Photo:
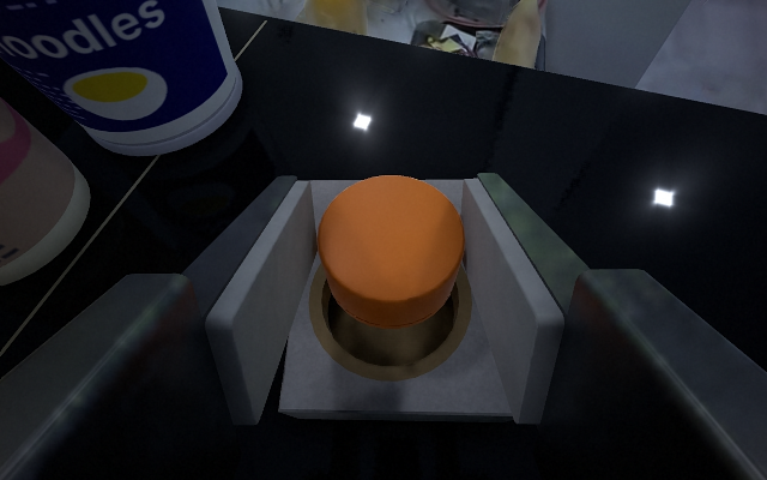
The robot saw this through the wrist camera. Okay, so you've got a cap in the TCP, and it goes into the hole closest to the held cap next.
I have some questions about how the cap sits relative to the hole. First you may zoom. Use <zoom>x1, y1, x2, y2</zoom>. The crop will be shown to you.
<zoom>190, 130, 490, 430</zoom>
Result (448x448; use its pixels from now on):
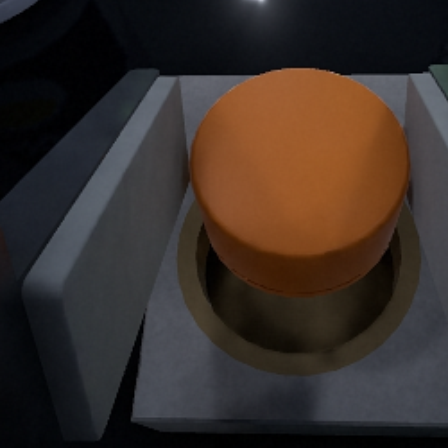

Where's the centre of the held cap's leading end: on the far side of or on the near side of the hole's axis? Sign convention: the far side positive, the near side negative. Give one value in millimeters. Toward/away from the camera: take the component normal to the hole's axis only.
4

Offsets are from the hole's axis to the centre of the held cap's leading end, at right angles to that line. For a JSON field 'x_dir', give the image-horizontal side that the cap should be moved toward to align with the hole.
left

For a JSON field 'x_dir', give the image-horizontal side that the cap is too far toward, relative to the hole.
right
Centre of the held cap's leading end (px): [299, 204]
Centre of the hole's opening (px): [297, 248]
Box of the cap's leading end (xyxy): [204, 124, 395, 298]
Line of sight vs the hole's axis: 20 degrees
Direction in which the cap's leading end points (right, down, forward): [0.02, 0.48, 0.87]
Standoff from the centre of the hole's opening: 11 mm
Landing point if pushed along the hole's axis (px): [300, 228]
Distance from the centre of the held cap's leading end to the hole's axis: 4 mm
